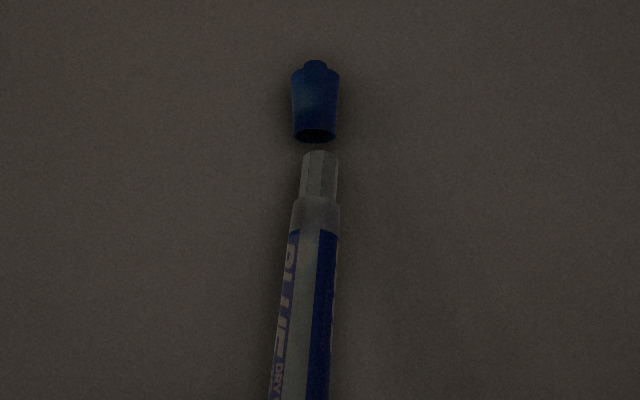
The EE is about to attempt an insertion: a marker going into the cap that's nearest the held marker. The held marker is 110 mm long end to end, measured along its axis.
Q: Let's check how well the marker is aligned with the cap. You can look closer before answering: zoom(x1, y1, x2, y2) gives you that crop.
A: zoom(210, 60, 410, 260)
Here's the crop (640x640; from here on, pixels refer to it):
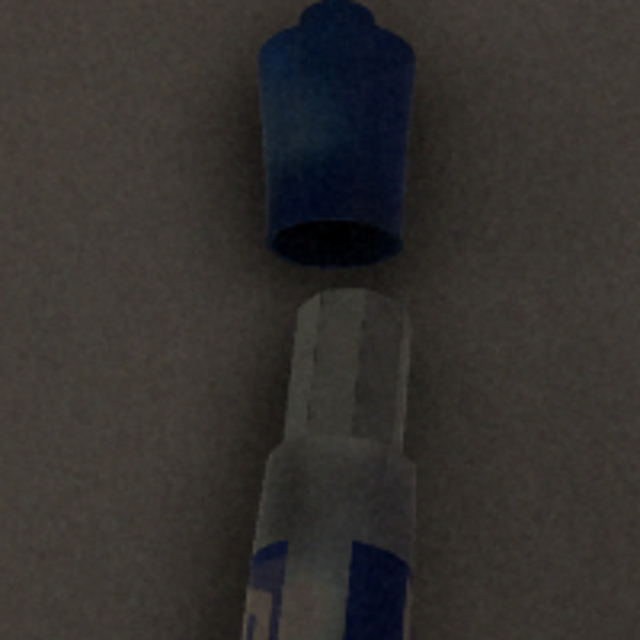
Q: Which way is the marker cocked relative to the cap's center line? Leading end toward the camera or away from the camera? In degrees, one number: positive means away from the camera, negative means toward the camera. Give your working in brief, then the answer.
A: If it were straight, the marker would be seen about 71° from end-on
It's seen about 59° from end-on
Its tail end leans 71 - 59 = 12° toward the camera, so its leading end points away from the camera
Answer: 12
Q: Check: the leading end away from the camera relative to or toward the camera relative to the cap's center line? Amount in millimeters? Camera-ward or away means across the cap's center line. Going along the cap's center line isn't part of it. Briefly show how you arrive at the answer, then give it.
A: Leading end at (355, 318), cap at (334, 244)
Gap along the axis ≈ 9.8 mm
Pushed straight in, it lands at (356, 236)
Its miss has a component of 8.1 px toward the camera
Scale that way ≈ 3.3 px/mm
Offset = 8.1 / 3.3 = 2.5 mm
Answer: 2.5 mm toward
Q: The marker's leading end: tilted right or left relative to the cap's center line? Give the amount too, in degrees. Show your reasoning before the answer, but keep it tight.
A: Leading end at (355, 318)
30 mm back along its center line: (331, 564)
If it were straight, that would be at (353, 582)
The difference has a component of 21.6 px left
At about 9.46 px/mm, that's 21.6 / 9.46 = 2.3 mm
Its tail end leans asin(2.3 / 30) = 4° that way, so its leading end points right
Answer: 4 degrees right
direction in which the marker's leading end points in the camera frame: [0.08, -0.89, 0.45]
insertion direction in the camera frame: [0.01, -0.97, 0.26]
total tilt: 13 degrees
